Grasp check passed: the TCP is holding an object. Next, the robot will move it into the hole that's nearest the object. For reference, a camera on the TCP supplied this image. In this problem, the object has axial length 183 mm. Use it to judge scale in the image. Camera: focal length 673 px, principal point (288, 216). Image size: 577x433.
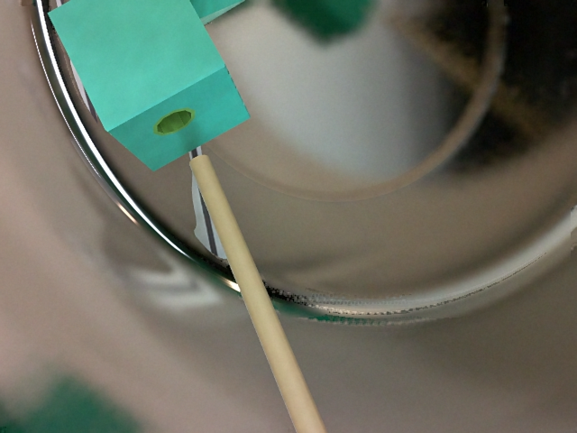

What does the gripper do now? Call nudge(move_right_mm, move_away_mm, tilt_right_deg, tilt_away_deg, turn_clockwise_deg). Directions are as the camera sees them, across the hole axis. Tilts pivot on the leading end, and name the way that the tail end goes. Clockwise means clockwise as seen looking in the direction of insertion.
nudge(-0.8, 2.8, 5, 6, 0)
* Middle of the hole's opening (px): (174, 122)
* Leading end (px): (199, 160)
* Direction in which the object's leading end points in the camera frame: [-0.39, -0.85, 0.35]
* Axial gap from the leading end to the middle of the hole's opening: 11.7 mm
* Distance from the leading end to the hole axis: 2.9 mm
